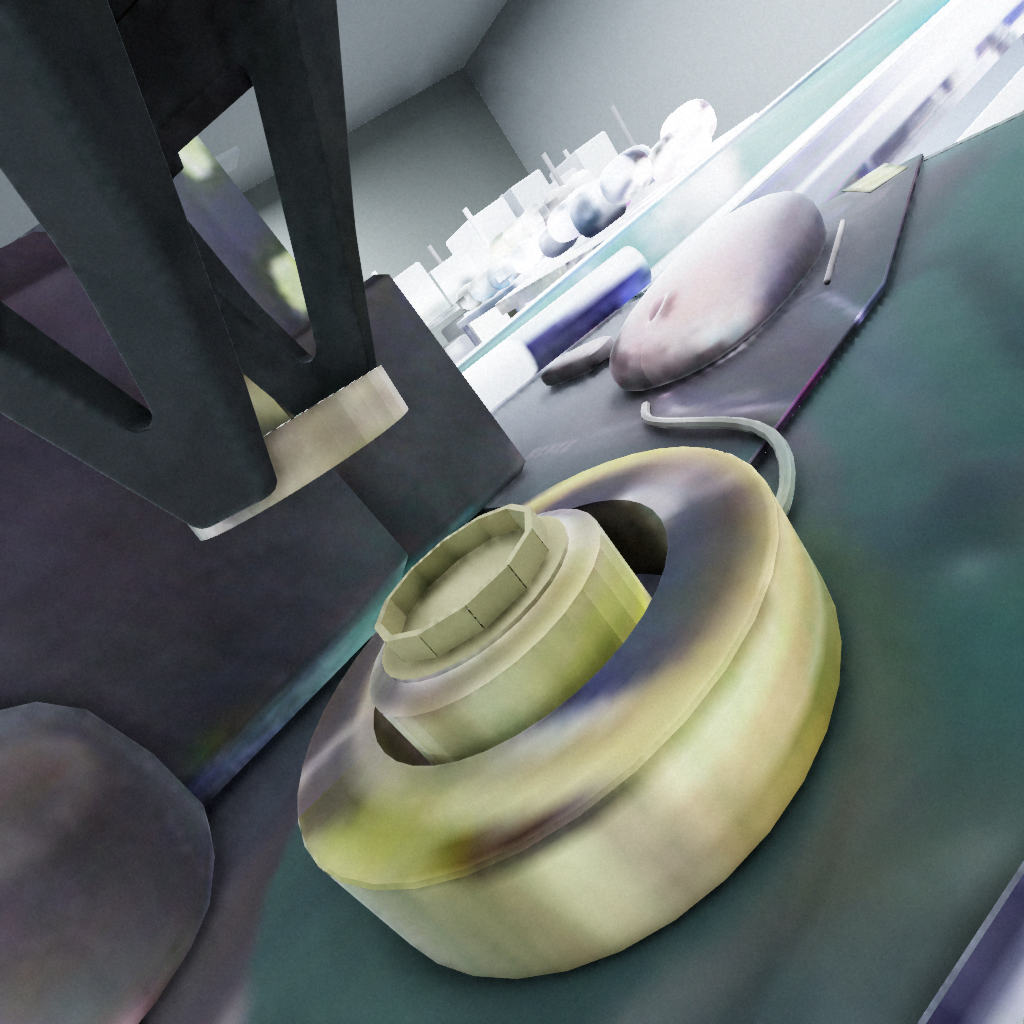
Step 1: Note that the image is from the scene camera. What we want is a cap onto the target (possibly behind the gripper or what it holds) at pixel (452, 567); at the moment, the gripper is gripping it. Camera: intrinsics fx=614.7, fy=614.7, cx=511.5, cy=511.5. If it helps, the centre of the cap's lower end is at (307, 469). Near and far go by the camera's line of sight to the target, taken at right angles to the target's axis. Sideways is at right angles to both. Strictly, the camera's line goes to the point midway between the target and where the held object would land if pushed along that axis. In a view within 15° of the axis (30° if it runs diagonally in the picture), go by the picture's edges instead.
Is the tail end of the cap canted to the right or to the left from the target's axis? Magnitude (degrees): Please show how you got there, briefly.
Lower end at (307, 469)
10 mm back along its center line: (271, 419)
If it were straight, that would be at (266, 422)
The difference has a component of 6.5 px to the right
At about 6.21 px/mm, that's 6.5 / 6.21 = 1.0 mm
Its tail end leans asin(1.0 / 10) = 6° that way, so its lower end points to the left
Answer: 6 deg right
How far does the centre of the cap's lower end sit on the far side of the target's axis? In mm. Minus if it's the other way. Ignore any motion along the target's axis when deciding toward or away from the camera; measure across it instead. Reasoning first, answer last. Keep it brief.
Lower end at (307, 469), target at (452, 567)
Gap along the axis ≈ 27.6 mm
Pushed straight on, it lands at (410, 586)
Its miss has a component of 13.5 px further from the camera
Scale that way ≈ 1.76 px/mm
Offset = 13.5 / 1.76 = 7.7 mm
Answer: 7.7
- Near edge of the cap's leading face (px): (311, 481)
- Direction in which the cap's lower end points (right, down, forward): [0.49, 0.81, 0.30]
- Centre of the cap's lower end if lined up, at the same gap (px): (347, 442)
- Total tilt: 6 deg
